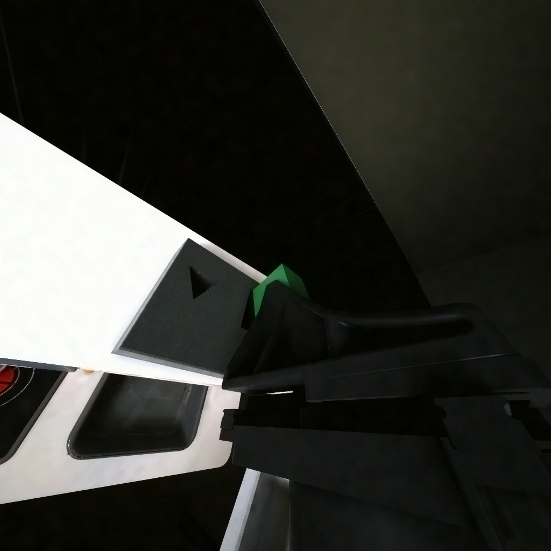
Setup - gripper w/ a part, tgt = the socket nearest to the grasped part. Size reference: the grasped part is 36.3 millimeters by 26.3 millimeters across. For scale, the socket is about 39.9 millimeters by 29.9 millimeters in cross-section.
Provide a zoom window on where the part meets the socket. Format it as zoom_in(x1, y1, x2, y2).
zoom_in(220, 280, 320, 380)
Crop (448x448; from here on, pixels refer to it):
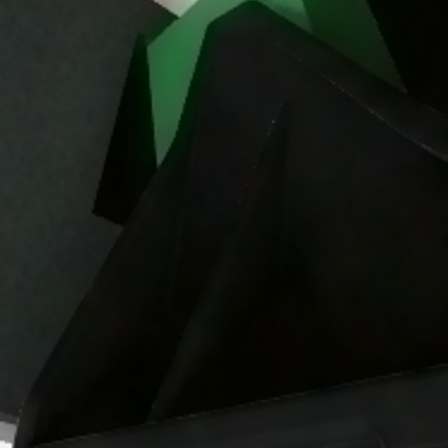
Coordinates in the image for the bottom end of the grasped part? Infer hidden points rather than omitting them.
[202, 136]
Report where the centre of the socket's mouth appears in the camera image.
[172, 145]
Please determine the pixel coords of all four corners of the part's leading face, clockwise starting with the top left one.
[146, 47], [235, 98], [263, 235], [158, 186]
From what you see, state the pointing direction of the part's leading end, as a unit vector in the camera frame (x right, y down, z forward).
[-0.69, 0.63, 0.35]
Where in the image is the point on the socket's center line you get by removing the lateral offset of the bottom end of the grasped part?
[201, 135]
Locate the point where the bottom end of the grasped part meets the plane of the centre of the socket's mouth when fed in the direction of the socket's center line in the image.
[173, 146]
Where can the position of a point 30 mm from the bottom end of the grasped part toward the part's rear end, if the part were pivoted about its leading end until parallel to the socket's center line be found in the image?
[315, 99]
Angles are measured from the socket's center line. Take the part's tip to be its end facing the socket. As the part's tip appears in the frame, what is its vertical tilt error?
Tip tilted down
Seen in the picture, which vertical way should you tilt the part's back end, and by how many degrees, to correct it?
Down, 19°
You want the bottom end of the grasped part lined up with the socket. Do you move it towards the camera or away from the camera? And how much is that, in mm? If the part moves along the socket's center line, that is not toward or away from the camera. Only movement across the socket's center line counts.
Towards, 0.1 mm
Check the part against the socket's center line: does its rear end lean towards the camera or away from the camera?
Away
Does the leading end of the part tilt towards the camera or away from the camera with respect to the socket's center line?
Towards
